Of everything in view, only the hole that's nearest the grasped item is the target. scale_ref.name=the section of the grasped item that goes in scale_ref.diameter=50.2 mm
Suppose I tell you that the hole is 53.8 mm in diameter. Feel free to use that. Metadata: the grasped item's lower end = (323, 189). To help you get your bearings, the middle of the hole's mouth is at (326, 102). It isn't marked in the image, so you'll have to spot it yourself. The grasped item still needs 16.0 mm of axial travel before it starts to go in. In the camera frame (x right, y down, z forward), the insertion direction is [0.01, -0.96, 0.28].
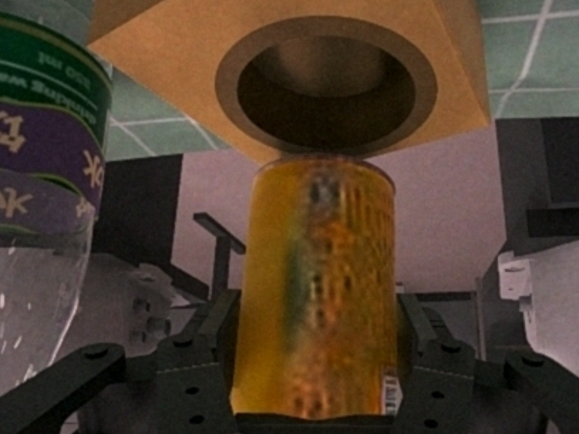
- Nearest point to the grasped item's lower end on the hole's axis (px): (325, 149)
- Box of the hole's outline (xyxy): [237, 35, 415, 148]
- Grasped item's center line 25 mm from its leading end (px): (320, 257)
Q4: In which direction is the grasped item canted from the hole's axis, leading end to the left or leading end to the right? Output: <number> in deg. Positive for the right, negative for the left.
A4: 1
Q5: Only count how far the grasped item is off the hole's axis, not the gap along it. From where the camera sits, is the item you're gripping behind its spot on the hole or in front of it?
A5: Behind
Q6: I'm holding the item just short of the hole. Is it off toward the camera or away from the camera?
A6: It's off away from the camera.
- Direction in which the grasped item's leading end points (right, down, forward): [0.03, -0.96, 0.29]
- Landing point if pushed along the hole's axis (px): (324, 149)
